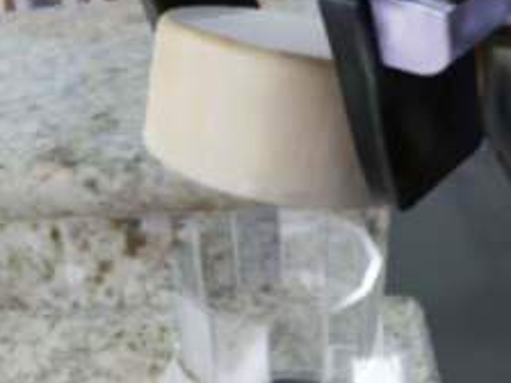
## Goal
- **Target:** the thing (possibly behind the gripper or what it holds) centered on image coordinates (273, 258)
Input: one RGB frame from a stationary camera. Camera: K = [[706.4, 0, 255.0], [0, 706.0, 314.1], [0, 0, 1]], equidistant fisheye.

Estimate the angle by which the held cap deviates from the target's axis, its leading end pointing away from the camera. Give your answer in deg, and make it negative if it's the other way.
-7

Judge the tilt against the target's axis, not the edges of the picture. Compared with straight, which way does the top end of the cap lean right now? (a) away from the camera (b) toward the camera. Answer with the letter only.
a

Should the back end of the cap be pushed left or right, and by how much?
Left, 12°

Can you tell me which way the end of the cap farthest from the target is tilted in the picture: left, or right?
Right

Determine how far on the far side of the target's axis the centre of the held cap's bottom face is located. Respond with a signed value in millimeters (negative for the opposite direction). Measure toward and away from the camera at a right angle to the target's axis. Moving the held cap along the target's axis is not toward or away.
-2

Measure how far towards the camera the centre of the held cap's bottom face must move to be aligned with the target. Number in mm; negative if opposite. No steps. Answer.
-2
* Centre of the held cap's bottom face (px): (280, 155)
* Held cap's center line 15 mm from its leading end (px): (295, 76)
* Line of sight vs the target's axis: 56°
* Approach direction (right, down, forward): [0.05, 0.78, 0.63]
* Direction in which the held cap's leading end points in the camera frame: [-0.16, 0.84, 0.52]
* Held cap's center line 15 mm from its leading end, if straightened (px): (277, 77)
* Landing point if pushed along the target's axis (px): (284, 263)
